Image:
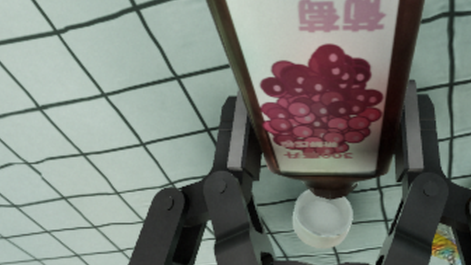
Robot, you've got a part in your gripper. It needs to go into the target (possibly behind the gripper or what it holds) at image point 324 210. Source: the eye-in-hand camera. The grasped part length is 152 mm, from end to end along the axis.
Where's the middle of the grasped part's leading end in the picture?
(331, 172)
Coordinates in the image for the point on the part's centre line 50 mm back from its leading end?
(327, 116)
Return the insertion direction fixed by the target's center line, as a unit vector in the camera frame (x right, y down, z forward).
[-0.16, 0.75, 0.64]
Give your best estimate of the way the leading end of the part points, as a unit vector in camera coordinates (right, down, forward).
[0.06, 0.60, 0.80]
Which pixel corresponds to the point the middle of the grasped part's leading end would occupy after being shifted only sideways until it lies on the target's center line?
(335, 168)
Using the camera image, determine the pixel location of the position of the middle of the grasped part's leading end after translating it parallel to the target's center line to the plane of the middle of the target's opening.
(320, 214)
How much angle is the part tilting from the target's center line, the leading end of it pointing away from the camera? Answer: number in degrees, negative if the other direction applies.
16
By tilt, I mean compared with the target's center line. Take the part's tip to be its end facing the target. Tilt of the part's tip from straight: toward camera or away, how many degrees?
Away, 16°
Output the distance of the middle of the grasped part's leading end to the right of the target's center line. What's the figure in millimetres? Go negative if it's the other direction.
-1.6
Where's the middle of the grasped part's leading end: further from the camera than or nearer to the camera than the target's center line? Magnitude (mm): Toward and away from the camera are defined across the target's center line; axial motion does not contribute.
nearer, 3.9 mm
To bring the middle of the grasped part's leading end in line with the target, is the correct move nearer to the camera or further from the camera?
further
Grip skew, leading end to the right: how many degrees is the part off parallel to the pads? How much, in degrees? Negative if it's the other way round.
0
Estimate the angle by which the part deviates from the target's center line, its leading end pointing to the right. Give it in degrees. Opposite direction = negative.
9
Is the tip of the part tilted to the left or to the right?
The tip is tilted to the right.
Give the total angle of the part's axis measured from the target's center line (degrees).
18 degrees
